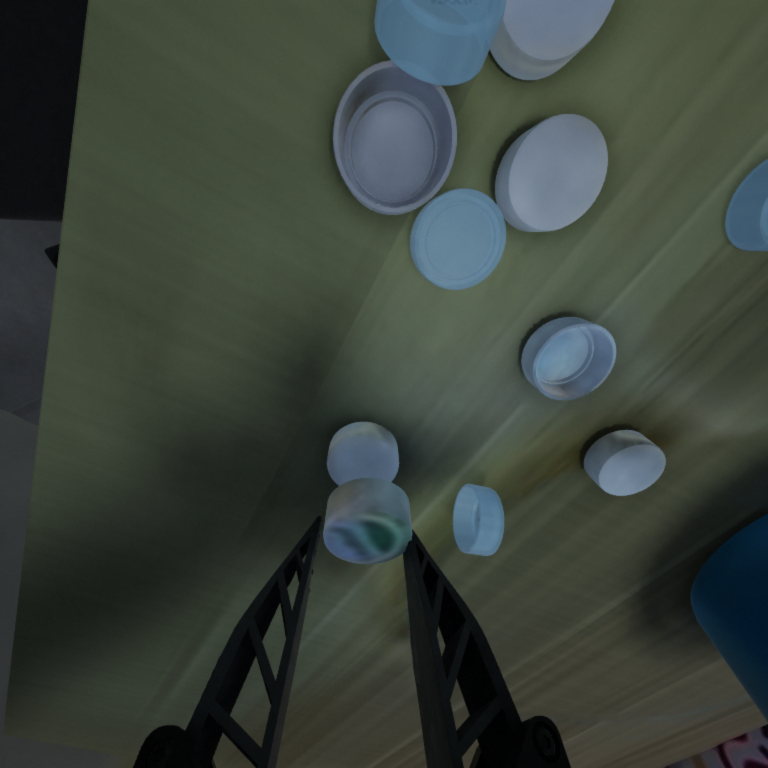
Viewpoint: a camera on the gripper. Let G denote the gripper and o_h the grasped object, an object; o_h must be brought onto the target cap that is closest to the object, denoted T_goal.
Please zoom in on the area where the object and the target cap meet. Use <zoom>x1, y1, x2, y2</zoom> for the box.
<zoom>280, 420, 430, 570</zoom>
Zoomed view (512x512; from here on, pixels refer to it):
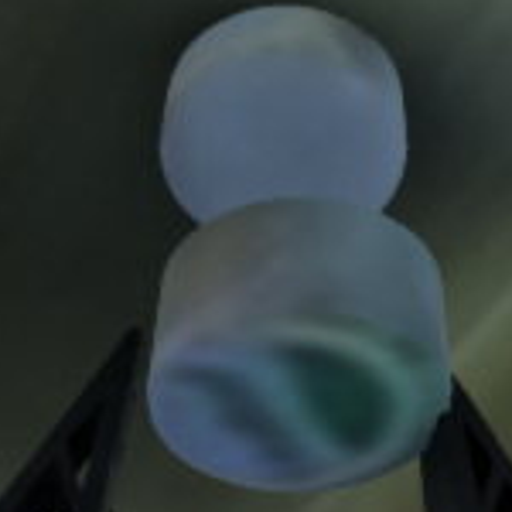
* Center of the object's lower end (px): (302, 293)
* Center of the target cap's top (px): (283, 160)
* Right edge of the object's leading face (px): (440, 294)
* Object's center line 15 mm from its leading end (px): (299, 412)
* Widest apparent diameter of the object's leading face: 279 px
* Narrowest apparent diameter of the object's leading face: 184 px
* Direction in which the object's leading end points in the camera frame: [-0.03, -0.51, 0.86]
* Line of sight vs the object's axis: 52 degrees
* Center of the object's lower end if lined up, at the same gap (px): (277, 291)
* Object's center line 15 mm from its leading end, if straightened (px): (300, 403)
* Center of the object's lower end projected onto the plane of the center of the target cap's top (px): (304, 161)
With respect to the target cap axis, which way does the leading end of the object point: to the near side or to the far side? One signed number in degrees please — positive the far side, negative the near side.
-6
